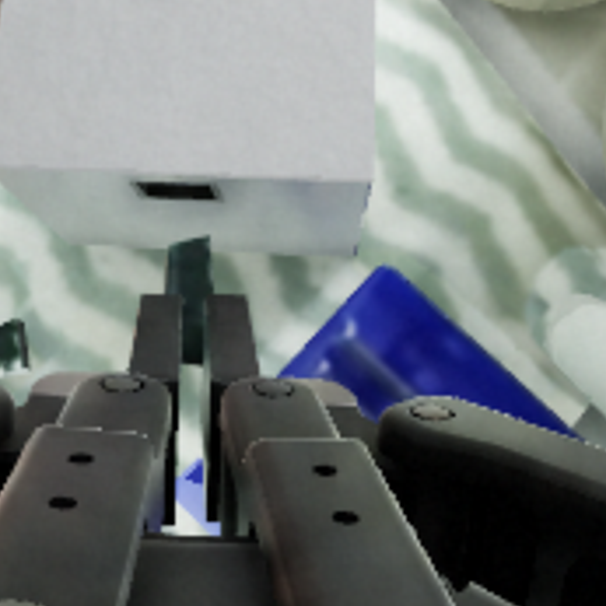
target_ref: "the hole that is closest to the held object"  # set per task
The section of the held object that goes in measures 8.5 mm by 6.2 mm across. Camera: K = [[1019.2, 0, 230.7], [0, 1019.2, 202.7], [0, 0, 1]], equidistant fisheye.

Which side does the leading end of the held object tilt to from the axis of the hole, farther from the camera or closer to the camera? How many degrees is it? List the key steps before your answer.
If it were straight, the held object would be seen about 79° from end-on
It's seen about 65° from end-on
Its tail end leans 79 - 65 = 14° closer to the camera, so its leading end points farther from the camera
Answer: 14 deg farther
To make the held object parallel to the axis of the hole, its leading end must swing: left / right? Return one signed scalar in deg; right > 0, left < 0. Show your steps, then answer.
Leading end at [195, 241]
20 mm back along its center line: [185, 355]
If it were straight, that would be at [186, 361]
The difference has a component of 1.8 px left
At about 6.23 px/mm, that's 1.8 / 6.23 = 0.3 mm
Its tail end leans asin(0.3 / 20) = 1° that way, so its leading end points right
Answer: -1
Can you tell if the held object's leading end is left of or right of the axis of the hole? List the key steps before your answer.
Leading end at [195, 241], hole at [177, 191]
Gap along the axis ≈ 8.4 mm
Pushed straight in, it lands at [198, 192]
Its miss has a component of 21.3 px right
Scale that way ≈ 5.95 px/mm
Offset = 21.3 / 5.95 = 3.6 mm
Answer: Right
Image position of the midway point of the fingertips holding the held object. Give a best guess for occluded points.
[190, 360]
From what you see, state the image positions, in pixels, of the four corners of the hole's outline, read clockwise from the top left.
[136, 182], [210, 185], [216, 200], [145, 197]
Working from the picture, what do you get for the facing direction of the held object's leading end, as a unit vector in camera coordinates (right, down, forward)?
[0.06, -0.89, 0.46]
